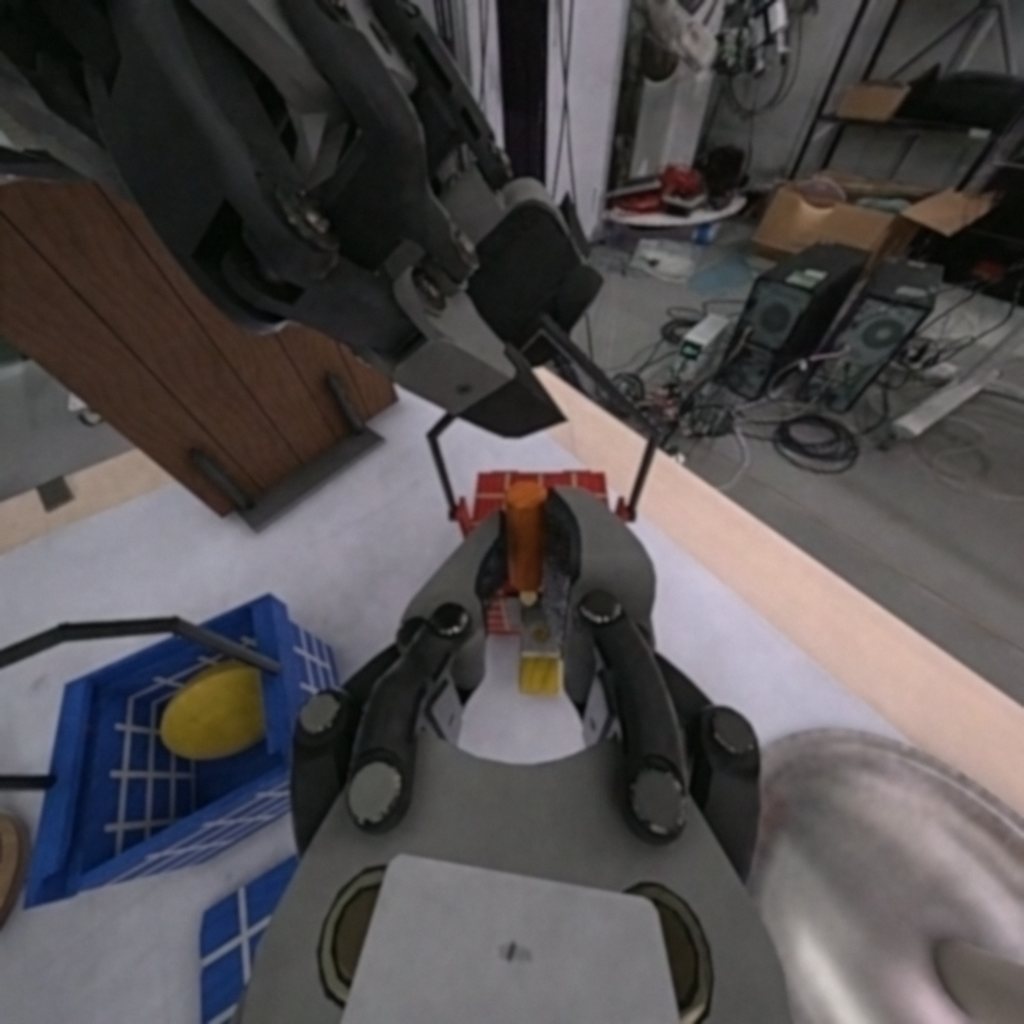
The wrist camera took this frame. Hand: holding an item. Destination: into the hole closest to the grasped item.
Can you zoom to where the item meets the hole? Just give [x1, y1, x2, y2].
[460, 560, 590, 690]
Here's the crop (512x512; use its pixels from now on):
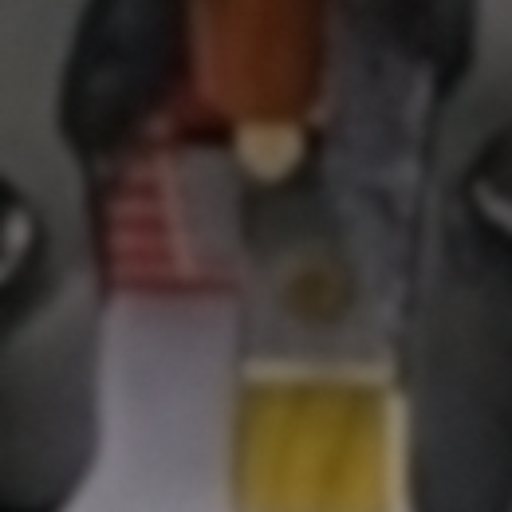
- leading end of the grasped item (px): (269, 164)
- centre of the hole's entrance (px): (315, 284)
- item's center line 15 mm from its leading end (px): (267, 77)
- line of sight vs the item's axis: 34 deg
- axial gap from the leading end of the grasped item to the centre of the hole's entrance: 19.6 mm
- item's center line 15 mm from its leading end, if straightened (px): (266, 104)
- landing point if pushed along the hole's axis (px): (273, 231)
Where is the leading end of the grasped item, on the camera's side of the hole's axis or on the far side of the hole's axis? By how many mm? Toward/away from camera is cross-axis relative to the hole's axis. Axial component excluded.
6.3 mm to the far side
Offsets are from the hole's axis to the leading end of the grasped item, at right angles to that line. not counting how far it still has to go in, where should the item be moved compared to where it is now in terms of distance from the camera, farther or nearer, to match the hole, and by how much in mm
nearer, 6.3 mm
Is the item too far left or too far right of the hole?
left
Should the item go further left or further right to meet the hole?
right
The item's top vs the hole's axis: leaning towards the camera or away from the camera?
away
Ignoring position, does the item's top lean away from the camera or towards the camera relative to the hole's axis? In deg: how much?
11 deg away
